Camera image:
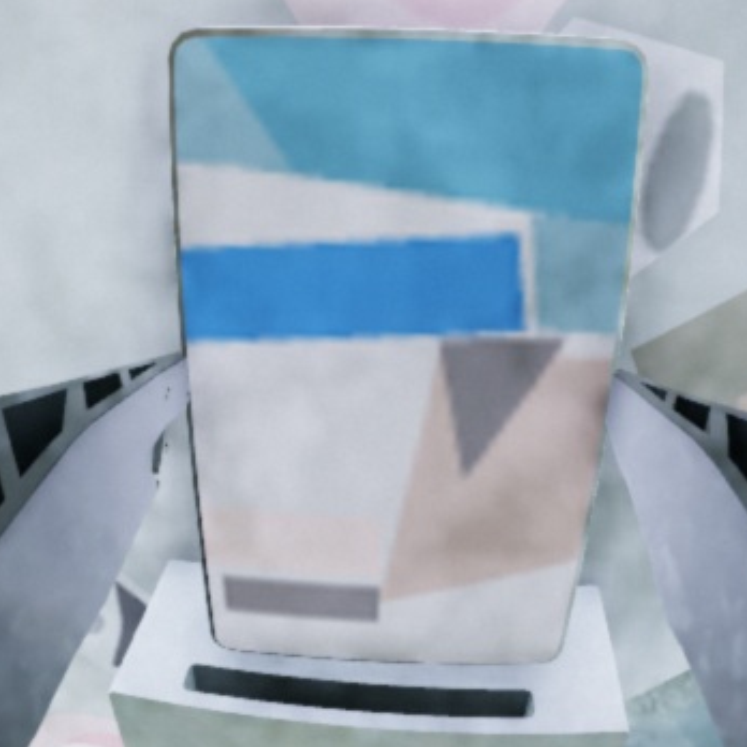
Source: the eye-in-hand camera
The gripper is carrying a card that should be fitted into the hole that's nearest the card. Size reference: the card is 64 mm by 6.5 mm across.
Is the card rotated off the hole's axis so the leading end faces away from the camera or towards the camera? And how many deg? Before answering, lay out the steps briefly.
If it were straight, the card would be seen about 43° from end-on
It's seen about 43° from end-on
Its tail end leans 43 - 43 = 0°
Final answer: 0°
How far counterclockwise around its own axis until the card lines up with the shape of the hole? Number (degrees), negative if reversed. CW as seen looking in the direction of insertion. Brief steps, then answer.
Across its leading end, its midline runs from [219, 639] to [553, 654]
Matched to the hole, that would run from [220, 636] to [553, 657]
So it's rolled about 2° counterclockwise
Final answer: -2
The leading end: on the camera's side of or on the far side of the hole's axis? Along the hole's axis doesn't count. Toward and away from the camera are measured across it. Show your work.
Leading end at [386, 653], hole at [357, 696]
Gap along the axis ≈ 6.4 mm
Pushed straight in, it lands at [384, 674]
Its miss has a component of 23.1 px away from the camera
Scale that way ≈ 3.91 px/mm
Offset = 23.1 / 3.91 = 5.9 mm
Final answer: Far side
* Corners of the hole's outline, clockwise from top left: [190, 662], [532, 689], [535, 718], [180, 689]
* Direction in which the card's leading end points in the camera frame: [-0.02, 0.96, 0.27]
